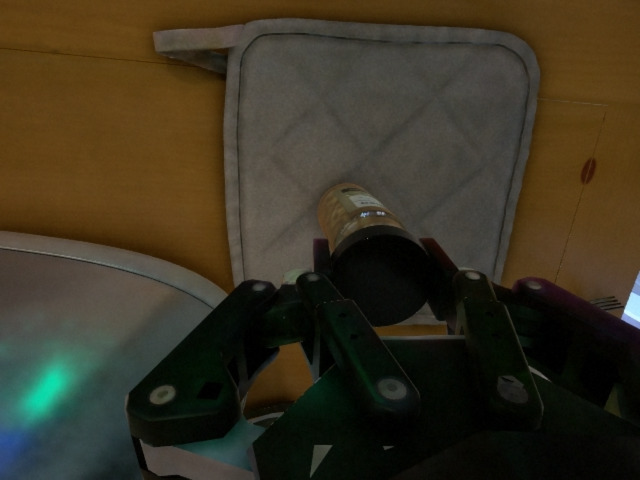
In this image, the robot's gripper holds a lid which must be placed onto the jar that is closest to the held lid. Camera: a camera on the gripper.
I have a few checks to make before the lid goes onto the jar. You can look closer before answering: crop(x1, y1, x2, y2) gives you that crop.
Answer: crop(310, 170, 480, 340)
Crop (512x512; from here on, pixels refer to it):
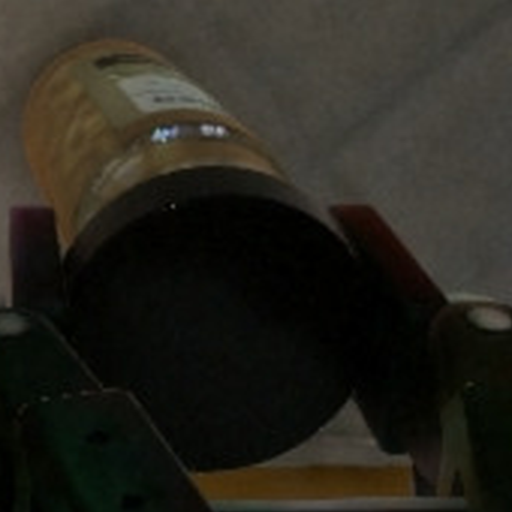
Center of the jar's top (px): x=207, y=264
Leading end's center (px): x=203, y=305
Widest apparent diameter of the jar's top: 225 px
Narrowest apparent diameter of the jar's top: 197 px
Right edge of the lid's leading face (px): x=354, y=305
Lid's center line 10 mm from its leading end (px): x=215, y=340
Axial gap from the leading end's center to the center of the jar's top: 17.3 mm
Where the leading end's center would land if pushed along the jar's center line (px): x=173, y=259
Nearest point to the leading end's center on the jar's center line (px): x=241, y=310
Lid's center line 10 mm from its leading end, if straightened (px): x=224, y=336
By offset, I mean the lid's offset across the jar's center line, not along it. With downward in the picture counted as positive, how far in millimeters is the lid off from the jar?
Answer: -1.1 mm
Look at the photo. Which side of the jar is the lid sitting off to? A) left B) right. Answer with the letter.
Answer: A
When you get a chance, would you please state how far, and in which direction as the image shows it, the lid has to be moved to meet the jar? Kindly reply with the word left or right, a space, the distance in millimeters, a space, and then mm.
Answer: right 5.7 mm
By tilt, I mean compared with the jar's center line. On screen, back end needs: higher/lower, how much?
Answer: Higher, 3°
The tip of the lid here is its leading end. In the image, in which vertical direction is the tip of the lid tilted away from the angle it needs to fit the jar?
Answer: Up
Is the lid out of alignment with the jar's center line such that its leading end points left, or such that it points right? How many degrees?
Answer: Right, 6°
